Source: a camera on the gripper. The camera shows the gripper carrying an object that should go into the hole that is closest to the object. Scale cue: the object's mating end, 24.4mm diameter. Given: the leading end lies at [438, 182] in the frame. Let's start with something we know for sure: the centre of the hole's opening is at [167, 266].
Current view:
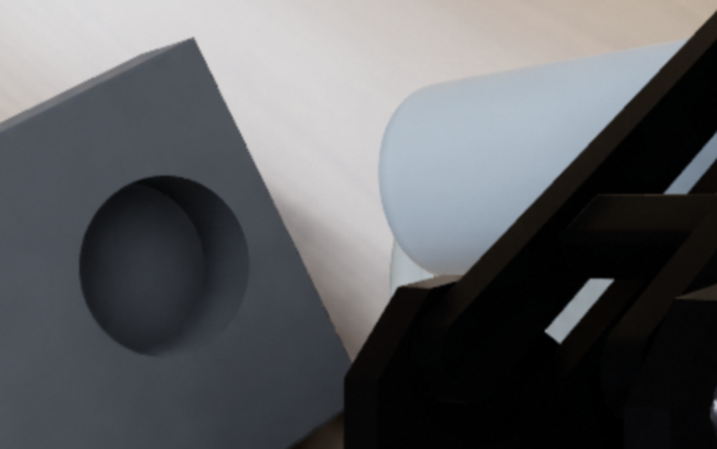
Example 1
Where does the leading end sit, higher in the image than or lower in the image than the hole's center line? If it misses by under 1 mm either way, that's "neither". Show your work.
Leading end at [438, 182], hole at [167, 266]
Gap along the axis ≈ 83.7 mm
Pushed straight in, it lands at [162, 213]
Its miss has a component of 52.8 px toward the top of the picture
Scale that way ≈ 6.01 px/mm
Offset = 52.8 / 6.01 = 8.8 mm
Final answer: Higher

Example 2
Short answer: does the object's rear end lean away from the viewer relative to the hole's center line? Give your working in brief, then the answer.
If it were straight, the object would be seen about 33° from end-on
It's seen about 51° from end-on
Its rear end leans 51 - 33 = 18° away from the viewer, so its leading end points toward the viewer
Final answer: Yes

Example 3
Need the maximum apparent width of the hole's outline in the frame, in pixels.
181 px

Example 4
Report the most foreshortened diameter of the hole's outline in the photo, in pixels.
169 px

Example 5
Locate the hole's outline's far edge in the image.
[249, 258]

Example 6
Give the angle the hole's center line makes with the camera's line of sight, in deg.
24°

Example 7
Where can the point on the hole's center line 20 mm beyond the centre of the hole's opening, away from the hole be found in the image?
[219, 263]

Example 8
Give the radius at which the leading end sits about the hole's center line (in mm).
8.8 mm
